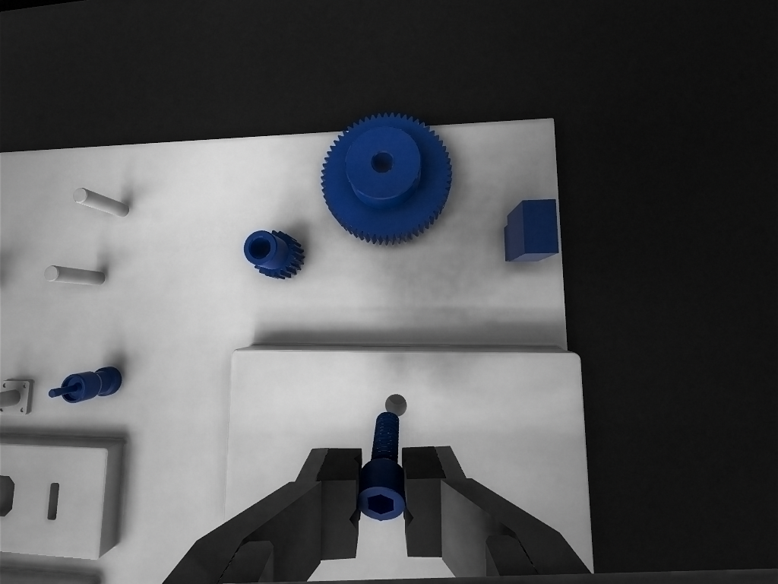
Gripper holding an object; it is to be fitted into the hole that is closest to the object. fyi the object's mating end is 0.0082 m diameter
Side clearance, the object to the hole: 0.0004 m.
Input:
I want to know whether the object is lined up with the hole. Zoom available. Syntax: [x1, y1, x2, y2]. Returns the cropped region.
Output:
[320, 360, 490, 530]
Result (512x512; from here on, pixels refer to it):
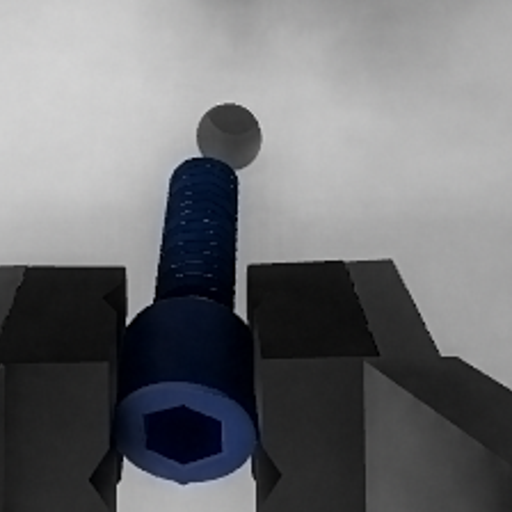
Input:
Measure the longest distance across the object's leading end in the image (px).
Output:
69
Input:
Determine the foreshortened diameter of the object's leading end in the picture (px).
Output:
54
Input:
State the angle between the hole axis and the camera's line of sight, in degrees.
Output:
19
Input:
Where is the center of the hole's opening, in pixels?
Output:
x=229, y=136
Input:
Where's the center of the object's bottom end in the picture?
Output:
x=204, y=180
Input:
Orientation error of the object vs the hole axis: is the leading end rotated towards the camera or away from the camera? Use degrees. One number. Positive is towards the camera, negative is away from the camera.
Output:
23
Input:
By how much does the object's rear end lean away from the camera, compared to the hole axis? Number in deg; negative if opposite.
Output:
23
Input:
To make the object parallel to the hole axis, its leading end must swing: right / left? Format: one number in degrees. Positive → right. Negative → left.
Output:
5
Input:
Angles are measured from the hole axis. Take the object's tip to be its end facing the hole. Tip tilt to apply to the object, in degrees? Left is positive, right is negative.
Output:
-5°
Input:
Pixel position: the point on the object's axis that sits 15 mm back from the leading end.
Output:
x=194, y=296
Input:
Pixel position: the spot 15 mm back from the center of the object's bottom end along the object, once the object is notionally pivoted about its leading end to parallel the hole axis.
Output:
x=191, y=241
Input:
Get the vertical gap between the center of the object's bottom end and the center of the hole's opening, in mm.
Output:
16
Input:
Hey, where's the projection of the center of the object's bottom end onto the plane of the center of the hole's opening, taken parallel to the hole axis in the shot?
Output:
x=214, y=133
